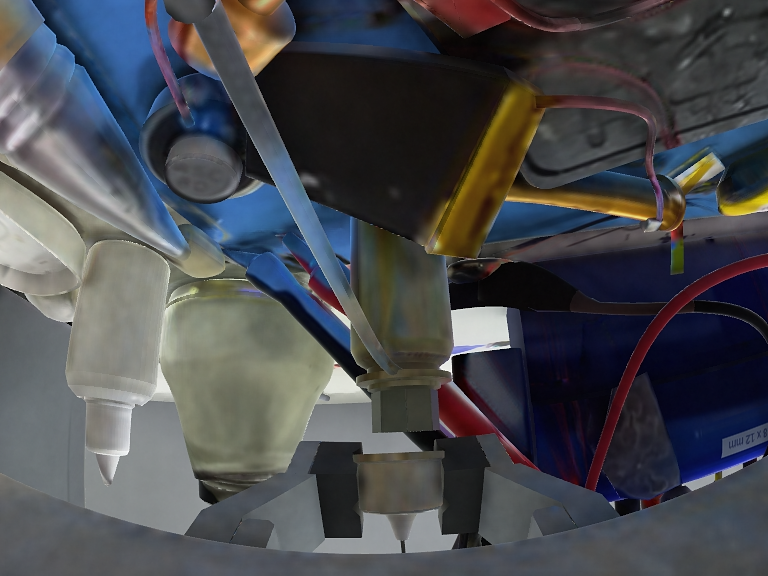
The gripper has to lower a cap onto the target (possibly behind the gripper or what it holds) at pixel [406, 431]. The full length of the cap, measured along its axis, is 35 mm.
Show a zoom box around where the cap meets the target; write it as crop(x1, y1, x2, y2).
crop(310, 376, 510, 576)
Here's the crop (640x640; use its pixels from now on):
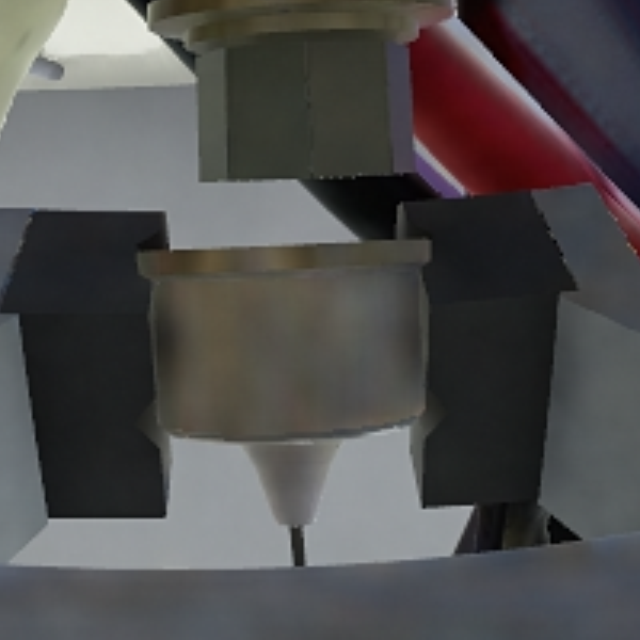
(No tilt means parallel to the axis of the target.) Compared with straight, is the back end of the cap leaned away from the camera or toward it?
Toward the camera
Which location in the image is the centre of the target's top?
[308, 178]
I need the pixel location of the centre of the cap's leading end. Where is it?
[283, 248]
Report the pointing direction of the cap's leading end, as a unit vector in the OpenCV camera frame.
[-0.04, -0.90, 0.44]
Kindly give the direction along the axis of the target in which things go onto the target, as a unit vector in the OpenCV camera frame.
[-0.03, -0.93, 0.37]
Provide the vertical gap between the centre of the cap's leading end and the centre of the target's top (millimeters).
4.8 mm
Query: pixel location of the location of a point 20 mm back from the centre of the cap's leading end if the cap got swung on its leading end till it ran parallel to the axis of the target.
[294, 528]
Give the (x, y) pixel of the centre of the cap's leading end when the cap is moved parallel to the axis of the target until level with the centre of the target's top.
[280, 180]
